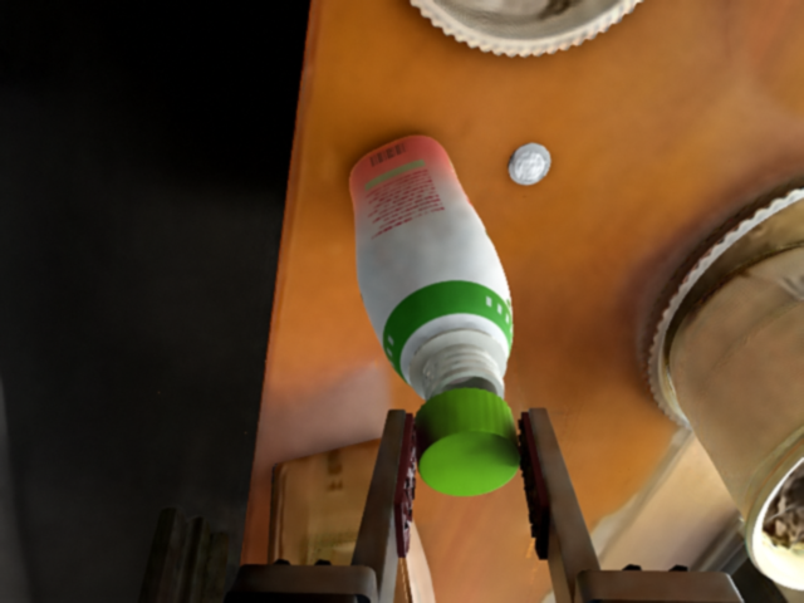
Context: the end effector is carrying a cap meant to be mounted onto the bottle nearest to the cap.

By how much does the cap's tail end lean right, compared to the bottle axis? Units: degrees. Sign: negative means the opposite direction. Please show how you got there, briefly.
Leading end at [462, 423]
10 mm back along its center line: [466, 448]
If it were straight, that would be at [469, 448]
The difference has a component of 2.5 px left
At about 3.33 px/mm, that's 2.5 / 3.33 = 0.8 mm
Its tail end leans asin(0.8 / 10) = 5° that way, so its leading end points right
So: -5
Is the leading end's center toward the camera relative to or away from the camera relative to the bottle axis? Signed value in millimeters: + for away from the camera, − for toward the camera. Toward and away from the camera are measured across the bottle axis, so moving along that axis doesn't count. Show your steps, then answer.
Leading end at [462, 423], bottle at [466, 400]
Gap along the axis ≈ 8.2 mm
Pushed straight on, it lands at [457, 405]
Its miss has a component of 2.6 px away from the camera
Scale that way ≈ 2.18 px/mm
Offset = 2.6 / 2.18 = 1.2 mm
So: 1.2
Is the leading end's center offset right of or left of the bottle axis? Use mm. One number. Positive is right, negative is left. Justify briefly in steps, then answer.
Leading end at [462, 423], bottle at [466, 400]
Gap along the axis ≈ 8.2 mm
Pushed straight on, it lands at [457, 405]
Its miss has a component of 10.1 px left
Scale that way ≈ 3.07 px/mm
Offset = 10.1 / 3.07 = 3.3 mm
So: -3.3
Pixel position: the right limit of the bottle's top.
[503, 390]
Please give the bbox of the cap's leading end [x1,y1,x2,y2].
[412, 387, 512, 456]
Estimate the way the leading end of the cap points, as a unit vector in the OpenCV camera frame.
[-0.04, -0.58, 0.81]
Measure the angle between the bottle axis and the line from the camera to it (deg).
46°
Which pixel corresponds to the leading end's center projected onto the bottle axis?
[472, 418]
